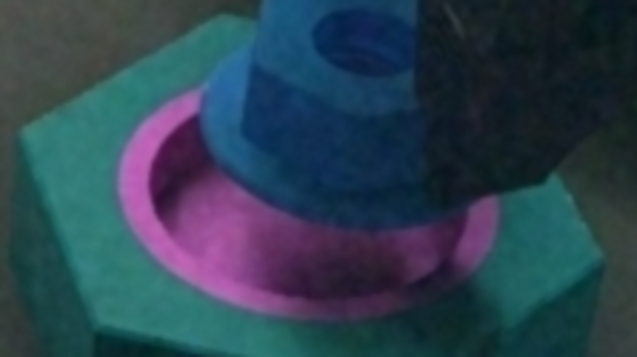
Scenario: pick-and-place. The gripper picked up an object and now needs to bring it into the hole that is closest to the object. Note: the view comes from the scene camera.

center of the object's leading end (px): (353, 134)
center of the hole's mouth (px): (309, 192)
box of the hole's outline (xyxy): [148, 91, 467, 299]
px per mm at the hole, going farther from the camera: 5.7
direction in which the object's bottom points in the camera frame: [-0.11, 0.74, 0.66]
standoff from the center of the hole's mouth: 7.1 mm
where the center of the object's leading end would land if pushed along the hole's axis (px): (346, 184)
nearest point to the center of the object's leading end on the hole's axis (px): (315, 142)
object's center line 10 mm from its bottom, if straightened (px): (363, 63)
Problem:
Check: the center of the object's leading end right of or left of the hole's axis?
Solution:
right
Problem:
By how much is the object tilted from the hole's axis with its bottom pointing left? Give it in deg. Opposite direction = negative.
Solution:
1
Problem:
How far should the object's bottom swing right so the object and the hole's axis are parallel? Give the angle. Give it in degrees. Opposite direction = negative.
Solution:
1
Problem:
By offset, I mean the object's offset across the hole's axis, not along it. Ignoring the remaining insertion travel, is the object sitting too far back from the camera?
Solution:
Yes.
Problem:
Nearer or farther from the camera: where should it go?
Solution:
nearer
